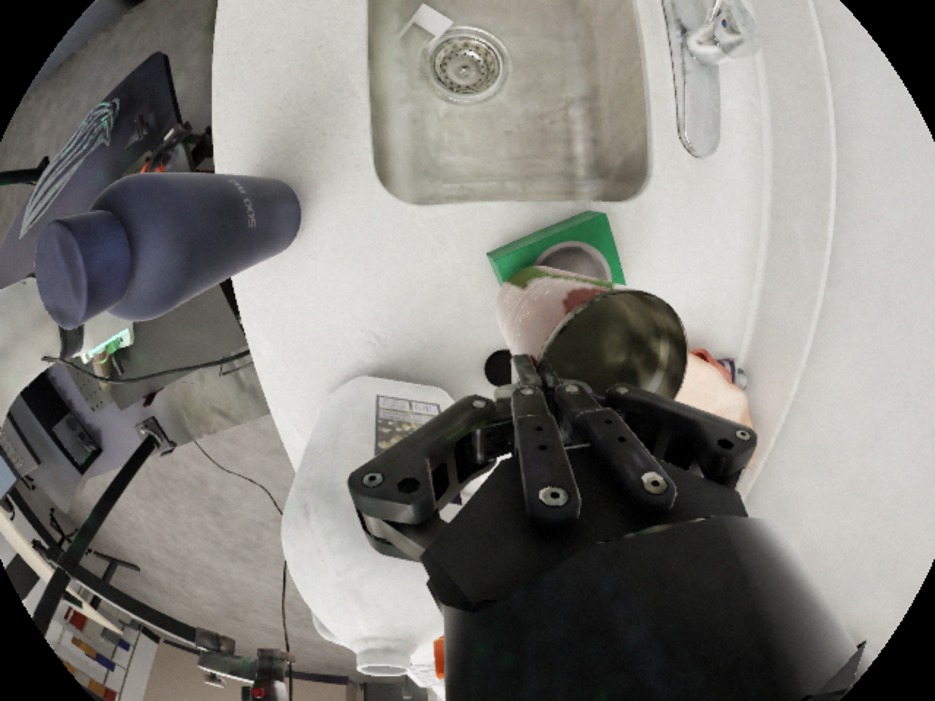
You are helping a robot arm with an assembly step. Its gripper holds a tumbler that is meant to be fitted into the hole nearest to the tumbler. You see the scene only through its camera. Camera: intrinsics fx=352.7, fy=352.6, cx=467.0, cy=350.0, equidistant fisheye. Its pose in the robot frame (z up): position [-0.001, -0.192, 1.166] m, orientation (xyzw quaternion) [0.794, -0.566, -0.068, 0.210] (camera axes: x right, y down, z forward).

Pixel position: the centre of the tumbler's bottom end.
(535, 306)
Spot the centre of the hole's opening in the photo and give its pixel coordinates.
(571, 288)
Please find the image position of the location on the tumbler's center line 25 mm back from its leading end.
(545, 314)
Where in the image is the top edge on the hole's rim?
(574, 246)
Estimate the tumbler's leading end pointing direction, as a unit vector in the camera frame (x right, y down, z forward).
[-0.11, -0.36, 0.93]
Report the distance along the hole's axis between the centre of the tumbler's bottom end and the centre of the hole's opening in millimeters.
Hard to tell at this size: probably 0 to 28 mm. A closer look would help.
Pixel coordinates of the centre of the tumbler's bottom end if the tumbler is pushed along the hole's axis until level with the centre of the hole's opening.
(534, 305)
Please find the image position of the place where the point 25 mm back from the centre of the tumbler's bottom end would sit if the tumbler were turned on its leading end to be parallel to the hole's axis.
(545, 316)
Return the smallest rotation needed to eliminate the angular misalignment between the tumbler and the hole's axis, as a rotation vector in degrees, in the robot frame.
[2, -3, 0]
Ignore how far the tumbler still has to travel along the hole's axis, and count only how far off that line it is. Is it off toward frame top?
No
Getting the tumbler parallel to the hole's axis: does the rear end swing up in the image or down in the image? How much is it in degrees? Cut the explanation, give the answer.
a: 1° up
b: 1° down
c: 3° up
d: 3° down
d
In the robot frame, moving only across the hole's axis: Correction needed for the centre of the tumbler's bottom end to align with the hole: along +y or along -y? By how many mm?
24.9 mm -y
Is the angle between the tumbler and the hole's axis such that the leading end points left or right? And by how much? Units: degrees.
1° right
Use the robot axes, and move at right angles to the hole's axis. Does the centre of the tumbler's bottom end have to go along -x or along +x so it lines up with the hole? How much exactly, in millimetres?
25.0 mm +x
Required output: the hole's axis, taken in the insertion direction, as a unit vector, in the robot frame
[0.00, 0.00, -1.00]
